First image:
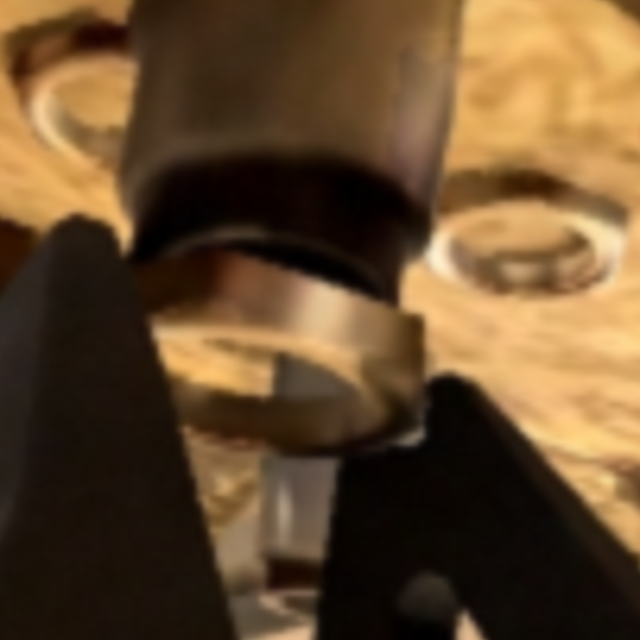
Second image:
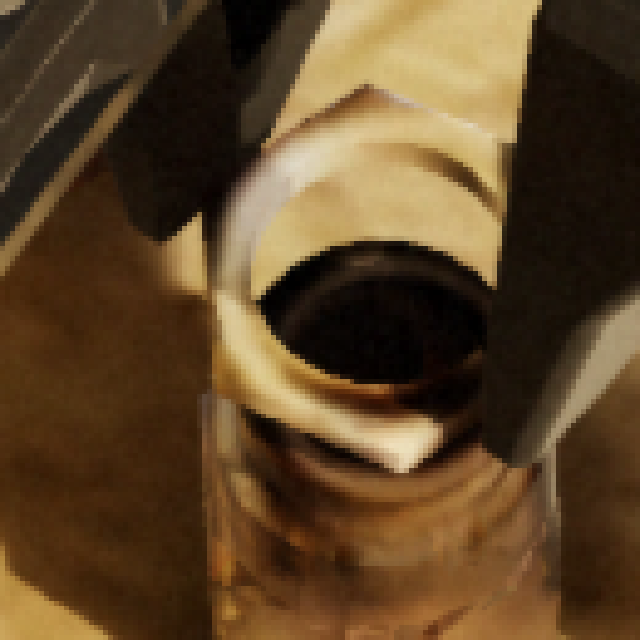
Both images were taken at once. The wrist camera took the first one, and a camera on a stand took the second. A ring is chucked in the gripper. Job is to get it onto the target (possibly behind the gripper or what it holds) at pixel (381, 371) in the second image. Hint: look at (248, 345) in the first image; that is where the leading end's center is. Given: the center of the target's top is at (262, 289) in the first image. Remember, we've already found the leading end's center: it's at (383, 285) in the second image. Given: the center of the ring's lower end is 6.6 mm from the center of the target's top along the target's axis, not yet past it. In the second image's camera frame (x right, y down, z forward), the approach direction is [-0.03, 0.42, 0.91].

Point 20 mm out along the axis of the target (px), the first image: (219, 539)
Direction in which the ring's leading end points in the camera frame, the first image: [0.15, -0.89, 0.42]
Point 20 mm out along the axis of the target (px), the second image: (381, 254)
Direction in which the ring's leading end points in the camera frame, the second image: [-0.01, 0.41, 0.91]
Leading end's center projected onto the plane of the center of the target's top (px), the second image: (383, 323)
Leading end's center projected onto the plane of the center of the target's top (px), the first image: (262, 265)
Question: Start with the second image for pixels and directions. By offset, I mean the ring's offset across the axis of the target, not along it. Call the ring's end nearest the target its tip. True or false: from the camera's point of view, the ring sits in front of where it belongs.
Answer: False
